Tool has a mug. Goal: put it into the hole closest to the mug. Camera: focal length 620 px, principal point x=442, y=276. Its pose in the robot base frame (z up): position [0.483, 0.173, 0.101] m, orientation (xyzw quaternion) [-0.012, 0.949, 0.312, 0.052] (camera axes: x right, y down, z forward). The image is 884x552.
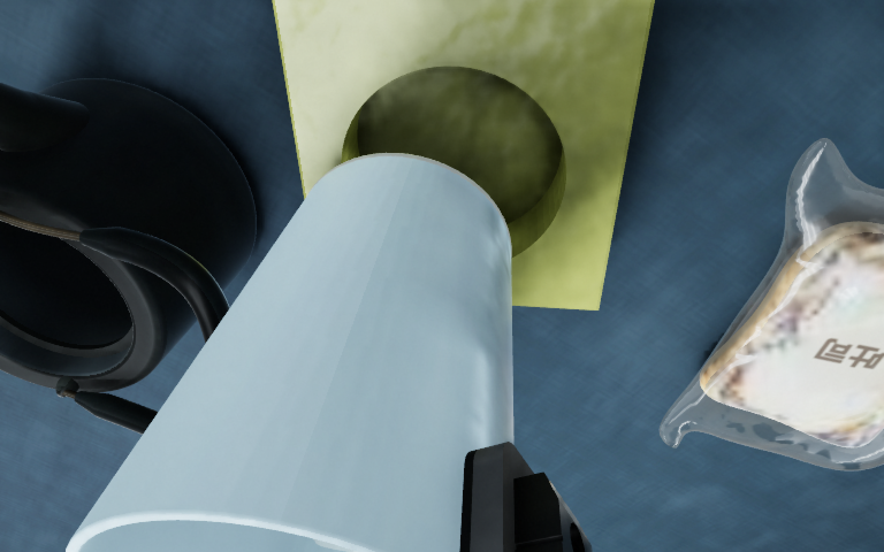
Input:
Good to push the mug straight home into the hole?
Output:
Not yet. Tilt the mug's back end 5.3° toward the viewer, pivoting on its leading end. Move the mug 8.9 mm to the right and 17.2 mm toward the viewer. Then push it straight in.

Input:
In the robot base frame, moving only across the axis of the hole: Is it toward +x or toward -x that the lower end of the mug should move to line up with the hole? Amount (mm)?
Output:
-x, 12.5 mm

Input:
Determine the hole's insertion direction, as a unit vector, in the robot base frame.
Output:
[0.00, 0.00, -1.00]

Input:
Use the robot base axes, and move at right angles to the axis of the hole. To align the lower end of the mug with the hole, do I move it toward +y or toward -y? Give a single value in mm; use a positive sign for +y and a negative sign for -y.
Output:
-14.8

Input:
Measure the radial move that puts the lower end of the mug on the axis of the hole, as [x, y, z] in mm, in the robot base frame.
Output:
[-12.5, -14.8, 0.0]

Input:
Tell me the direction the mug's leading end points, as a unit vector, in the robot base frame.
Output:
[-0.04, -0.09, -1.00]

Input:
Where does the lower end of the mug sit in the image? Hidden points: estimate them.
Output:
x=405, y=245

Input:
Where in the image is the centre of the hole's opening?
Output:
x=451, y=179

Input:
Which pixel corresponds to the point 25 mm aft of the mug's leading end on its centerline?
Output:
x=387, y=304

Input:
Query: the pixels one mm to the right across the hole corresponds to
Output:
3.4

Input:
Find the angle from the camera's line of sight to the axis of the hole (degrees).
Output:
28.0°

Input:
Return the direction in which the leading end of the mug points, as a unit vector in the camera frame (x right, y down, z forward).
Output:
[0.14, -0.66, 0.74]

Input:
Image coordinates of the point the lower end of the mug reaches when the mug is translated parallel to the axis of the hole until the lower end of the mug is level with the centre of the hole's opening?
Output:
x=412, y=220
